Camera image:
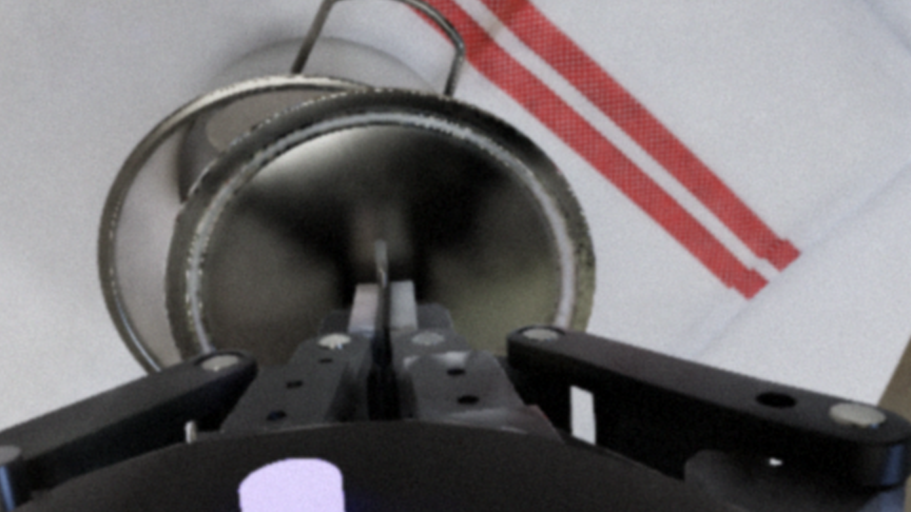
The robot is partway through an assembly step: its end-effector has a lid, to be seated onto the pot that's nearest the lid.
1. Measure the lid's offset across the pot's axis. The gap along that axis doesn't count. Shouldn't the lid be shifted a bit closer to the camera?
Yes
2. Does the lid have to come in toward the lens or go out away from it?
in
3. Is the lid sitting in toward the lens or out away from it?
out
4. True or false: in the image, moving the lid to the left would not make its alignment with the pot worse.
True
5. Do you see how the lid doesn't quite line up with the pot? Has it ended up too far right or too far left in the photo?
It's ended up too far right.
